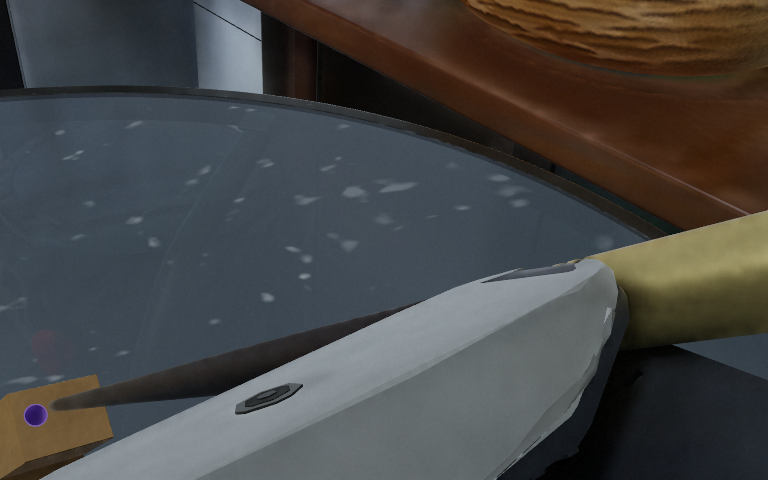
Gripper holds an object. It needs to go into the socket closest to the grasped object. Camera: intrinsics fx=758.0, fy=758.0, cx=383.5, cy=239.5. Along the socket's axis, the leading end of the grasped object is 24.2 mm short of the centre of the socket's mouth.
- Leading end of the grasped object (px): (53, 406)
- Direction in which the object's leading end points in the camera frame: [-0.59, 0.22, 0.78]
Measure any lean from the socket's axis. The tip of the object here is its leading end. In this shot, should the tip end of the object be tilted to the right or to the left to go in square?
It should be tilted to the left.
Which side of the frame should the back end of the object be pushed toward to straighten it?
Right
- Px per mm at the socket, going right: 3.2
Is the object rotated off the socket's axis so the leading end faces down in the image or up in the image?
Up
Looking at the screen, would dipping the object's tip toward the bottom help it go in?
Yes
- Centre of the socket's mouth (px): (35, 415)
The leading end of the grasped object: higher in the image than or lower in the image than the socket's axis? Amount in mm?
3.6 mm lower
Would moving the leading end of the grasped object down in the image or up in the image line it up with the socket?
Up
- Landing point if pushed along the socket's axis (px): (28, 424)
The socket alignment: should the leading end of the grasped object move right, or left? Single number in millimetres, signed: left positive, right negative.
-1.7
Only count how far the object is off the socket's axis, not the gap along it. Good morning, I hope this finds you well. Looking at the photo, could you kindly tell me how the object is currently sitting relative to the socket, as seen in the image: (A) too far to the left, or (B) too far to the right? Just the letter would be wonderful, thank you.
A
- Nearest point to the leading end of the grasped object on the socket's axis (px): (61, 395)
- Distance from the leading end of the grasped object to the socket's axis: 3.9 mm
